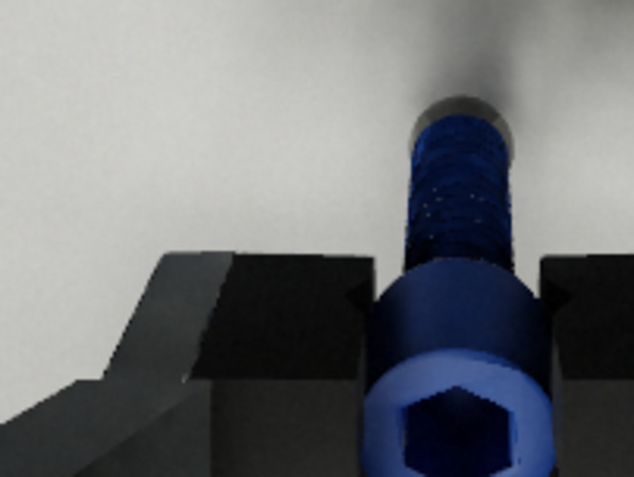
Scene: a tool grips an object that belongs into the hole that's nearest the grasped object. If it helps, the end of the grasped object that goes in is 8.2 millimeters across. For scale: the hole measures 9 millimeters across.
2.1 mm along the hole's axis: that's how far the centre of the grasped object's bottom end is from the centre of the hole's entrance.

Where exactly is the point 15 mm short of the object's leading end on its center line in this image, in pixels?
(458, 281)
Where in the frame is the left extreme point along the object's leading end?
(411, 153)
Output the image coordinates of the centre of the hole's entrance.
(461, 148)
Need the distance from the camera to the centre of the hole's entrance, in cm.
11.0 cm
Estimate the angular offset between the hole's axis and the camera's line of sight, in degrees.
23
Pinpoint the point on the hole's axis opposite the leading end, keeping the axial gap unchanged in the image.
(461, 159)
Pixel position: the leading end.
(459, 153)
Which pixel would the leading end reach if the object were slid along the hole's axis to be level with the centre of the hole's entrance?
(459, 143)
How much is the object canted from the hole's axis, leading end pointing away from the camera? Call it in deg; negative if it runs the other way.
-11
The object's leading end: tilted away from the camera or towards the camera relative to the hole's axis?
towards
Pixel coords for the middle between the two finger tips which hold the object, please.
(456, 343)
